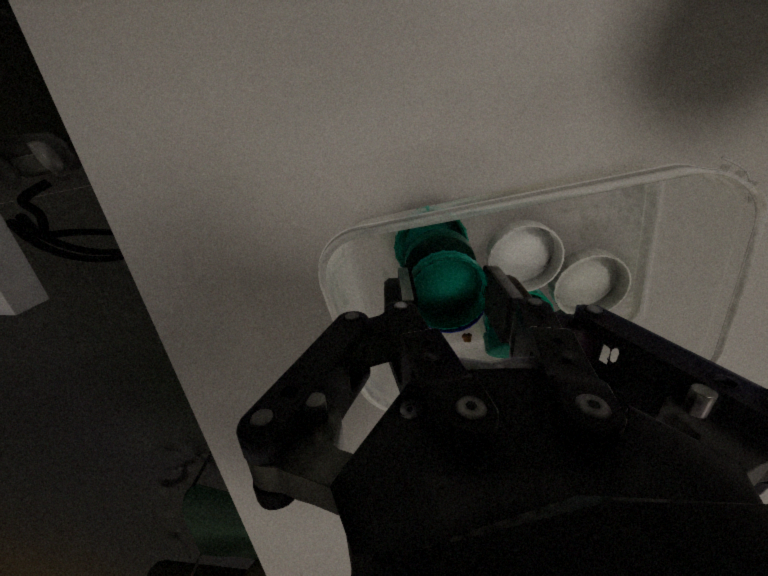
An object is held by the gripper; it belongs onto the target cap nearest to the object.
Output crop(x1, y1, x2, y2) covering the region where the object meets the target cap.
crop(350, 210, 500, 360)
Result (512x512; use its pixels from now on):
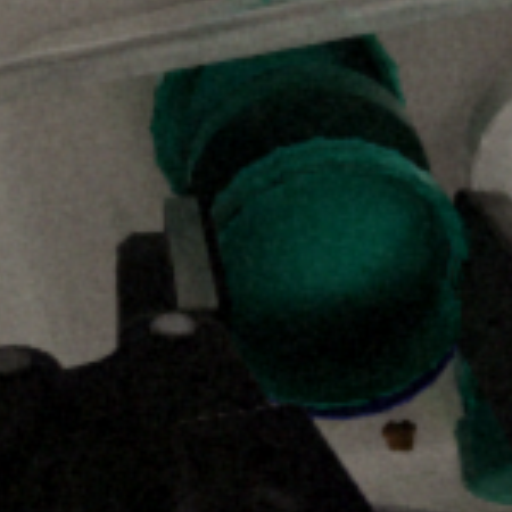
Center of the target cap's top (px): (308, 204)
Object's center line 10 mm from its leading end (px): (334, 286)
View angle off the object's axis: 28°
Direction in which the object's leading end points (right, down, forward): [0.00, -0.45, 0.89]
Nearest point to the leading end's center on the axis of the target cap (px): (310, 216)
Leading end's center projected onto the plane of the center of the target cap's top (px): (320, 243)
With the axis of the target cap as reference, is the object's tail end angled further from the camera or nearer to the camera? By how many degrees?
0°
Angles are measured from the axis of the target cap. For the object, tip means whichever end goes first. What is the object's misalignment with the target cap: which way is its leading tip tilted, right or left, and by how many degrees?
Left, 5 degrees
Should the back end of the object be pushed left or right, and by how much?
Left, 5°
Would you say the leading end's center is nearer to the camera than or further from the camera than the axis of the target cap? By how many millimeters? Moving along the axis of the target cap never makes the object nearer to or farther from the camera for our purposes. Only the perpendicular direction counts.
7.0 mm further
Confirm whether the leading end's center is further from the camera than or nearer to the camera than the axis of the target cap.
Further
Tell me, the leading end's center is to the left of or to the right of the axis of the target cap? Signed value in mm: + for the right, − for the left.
0.7
